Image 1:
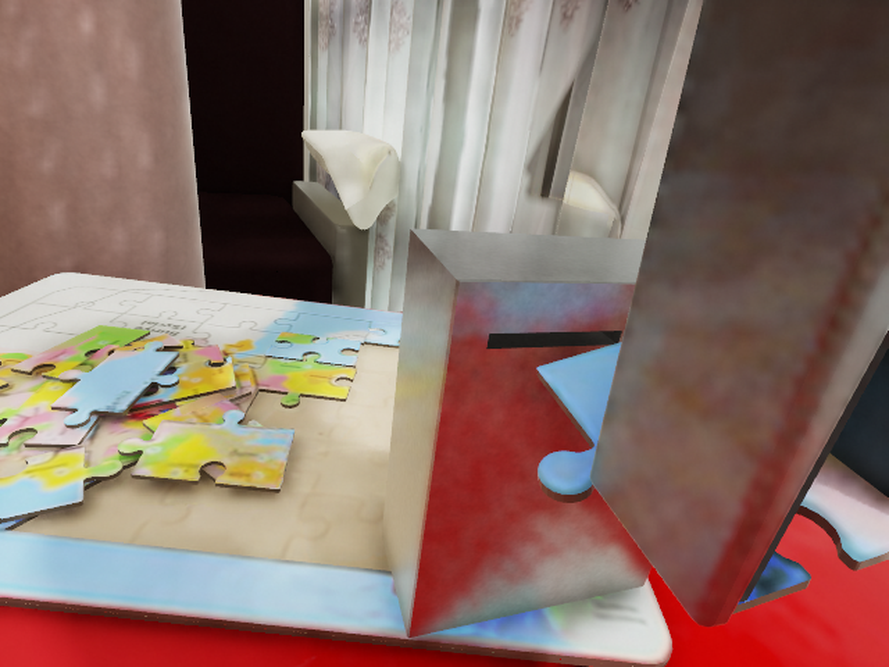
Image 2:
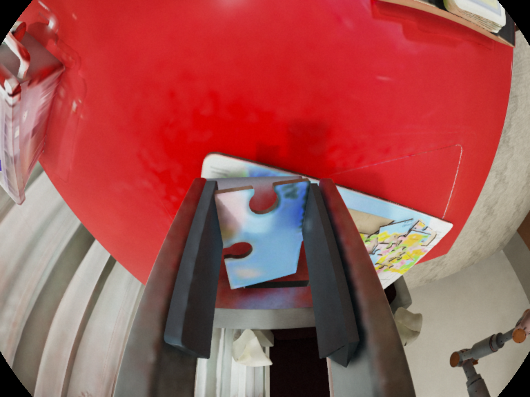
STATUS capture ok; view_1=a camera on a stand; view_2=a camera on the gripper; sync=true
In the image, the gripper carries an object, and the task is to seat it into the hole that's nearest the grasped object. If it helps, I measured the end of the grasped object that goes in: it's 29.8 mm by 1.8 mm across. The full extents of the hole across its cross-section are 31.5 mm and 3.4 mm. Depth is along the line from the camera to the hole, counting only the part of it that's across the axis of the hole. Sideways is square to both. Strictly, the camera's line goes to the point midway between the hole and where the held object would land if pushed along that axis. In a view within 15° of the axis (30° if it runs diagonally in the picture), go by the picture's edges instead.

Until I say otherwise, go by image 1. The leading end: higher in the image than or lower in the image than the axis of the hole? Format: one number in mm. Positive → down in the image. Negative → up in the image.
-4.9

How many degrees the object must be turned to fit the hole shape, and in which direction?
16° clockwise

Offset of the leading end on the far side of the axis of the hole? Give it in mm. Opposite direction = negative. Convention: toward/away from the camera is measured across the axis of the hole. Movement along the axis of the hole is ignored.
4.1

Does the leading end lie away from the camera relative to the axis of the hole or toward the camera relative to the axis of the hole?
away

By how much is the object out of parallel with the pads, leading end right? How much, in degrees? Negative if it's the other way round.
1
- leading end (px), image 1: (604, 348)
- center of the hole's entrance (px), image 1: (557, 339)
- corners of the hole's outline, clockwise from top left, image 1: (489, 333), (622, 330), (617, 344), (486, 349)
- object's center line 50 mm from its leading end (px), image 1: (826, 576)
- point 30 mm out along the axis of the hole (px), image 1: (650, 425)
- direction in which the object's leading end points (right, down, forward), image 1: [-0.23, -0.49, 0.84]
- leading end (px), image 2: (263, 280)
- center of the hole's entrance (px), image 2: (276, 284)
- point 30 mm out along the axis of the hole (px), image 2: (277, 248)
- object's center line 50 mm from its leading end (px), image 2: (266, 185)
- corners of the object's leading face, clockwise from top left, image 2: (230, 286), (292, 271), (294, 274), (231, 289)
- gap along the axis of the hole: 7.4 mm
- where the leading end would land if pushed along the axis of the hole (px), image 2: (263, 288)
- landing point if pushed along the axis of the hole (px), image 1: (584, 332)

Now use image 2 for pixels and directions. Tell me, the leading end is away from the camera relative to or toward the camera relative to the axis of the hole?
toward

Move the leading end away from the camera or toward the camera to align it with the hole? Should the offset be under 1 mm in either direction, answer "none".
away

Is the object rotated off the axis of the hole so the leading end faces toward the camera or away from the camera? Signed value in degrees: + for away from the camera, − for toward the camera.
-4
